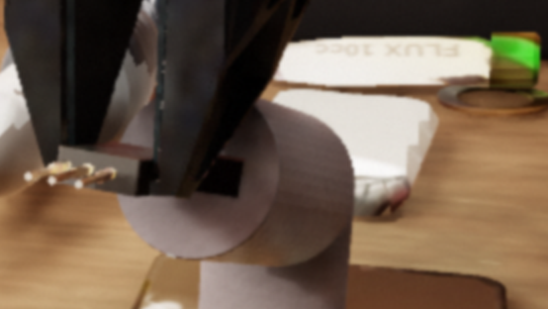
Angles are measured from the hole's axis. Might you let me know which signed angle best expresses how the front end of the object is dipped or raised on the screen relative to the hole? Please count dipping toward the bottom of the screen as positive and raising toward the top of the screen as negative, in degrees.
-6°

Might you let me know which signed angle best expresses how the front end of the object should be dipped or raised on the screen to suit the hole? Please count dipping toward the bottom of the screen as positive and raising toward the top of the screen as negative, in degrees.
+6°

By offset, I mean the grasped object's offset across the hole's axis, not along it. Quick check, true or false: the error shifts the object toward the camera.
False
